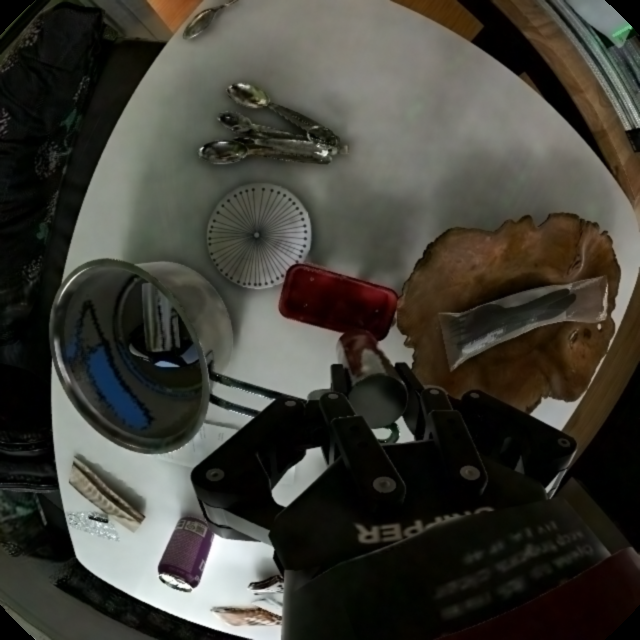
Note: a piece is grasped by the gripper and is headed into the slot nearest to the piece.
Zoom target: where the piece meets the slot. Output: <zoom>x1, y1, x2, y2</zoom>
<zoom>200, 210, 410, 420</zoom>
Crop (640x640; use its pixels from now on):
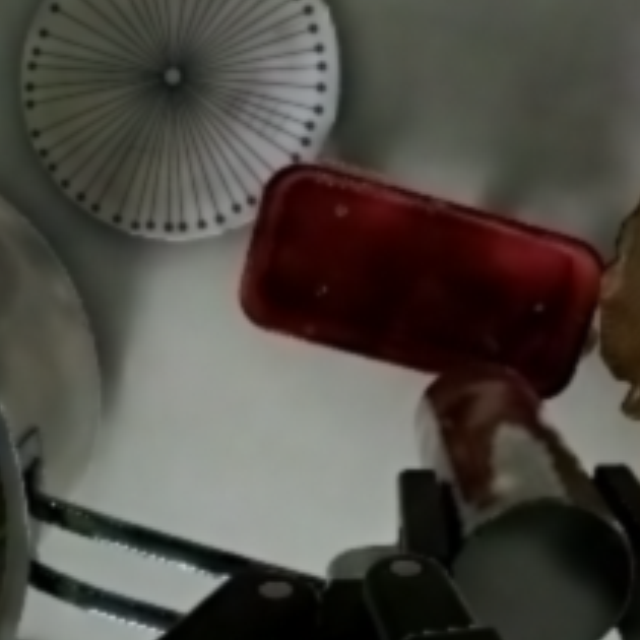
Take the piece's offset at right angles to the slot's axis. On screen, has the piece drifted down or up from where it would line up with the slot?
Down
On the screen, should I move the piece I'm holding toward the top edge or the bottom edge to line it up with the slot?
top
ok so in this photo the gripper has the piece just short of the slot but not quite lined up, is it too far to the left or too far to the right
too far to the right
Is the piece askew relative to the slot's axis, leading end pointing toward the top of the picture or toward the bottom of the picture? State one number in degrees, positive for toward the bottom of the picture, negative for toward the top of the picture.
0
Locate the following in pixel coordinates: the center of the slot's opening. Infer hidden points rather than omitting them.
[424, 285]
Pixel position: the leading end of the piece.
[478, 424]
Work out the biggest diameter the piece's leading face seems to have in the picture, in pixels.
132 px
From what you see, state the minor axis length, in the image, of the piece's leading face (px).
122 px
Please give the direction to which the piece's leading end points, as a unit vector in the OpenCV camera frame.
[-0.01, -0.24, 0.97]
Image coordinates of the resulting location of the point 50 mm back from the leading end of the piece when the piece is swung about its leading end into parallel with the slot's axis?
[509, 512]
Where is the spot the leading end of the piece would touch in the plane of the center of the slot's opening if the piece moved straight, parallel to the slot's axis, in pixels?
[463, 380]
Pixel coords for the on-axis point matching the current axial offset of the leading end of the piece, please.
[434, 315]
